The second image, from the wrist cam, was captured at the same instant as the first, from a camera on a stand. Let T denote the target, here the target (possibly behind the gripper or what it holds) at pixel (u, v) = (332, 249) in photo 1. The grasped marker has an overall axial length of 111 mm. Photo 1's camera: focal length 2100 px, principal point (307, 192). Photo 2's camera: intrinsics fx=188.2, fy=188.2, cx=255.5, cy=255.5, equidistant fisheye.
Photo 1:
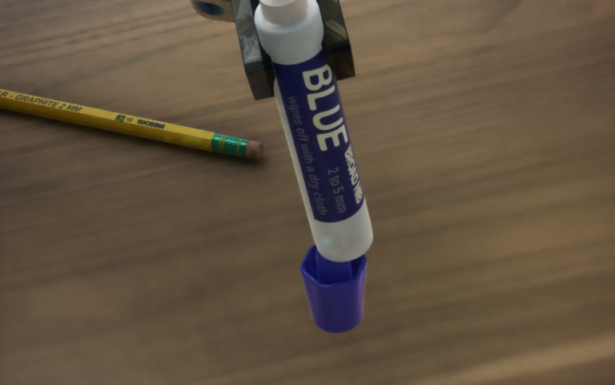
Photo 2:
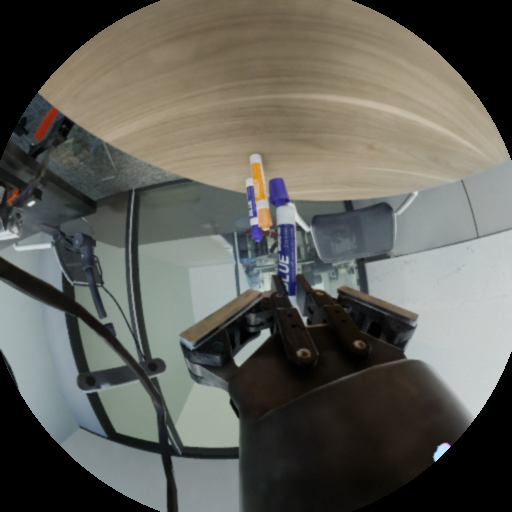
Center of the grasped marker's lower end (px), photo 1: (344, 240)
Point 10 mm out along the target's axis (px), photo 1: (330, 226)
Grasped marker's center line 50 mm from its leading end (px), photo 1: (313, 120)
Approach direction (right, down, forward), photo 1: [0.06, 0.70, 0.71]
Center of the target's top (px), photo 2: (280, 207)
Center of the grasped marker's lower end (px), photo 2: (285, 208)
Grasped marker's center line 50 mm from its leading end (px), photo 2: (287, 261)
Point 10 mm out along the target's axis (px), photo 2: (282, 217)
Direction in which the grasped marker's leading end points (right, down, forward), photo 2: [0.00, -0.99, 0.13]
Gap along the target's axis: 2.2 mm
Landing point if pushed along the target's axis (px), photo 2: (285, 206)
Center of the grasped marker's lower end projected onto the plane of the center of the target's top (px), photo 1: (345, 245)
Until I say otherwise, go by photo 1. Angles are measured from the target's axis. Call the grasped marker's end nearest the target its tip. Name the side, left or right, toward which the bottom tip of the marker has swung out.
right
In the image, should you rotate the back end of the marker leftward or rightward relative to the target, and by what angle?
Rightward, 7°
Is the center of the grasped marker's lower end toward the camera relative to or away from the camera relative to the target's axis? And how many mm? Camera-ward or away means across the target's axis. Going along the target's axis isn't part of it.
Away, 1.3 mm
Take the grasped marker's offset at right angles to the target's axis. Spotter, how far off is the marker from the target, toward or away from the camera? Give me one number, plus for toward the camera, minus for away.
-1.3 mm
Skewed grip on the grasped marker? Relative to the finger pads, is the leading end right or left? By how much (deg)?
0°
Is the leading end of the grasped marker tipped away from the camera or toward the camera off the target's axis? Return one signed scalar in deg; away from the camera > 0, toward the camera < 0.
1
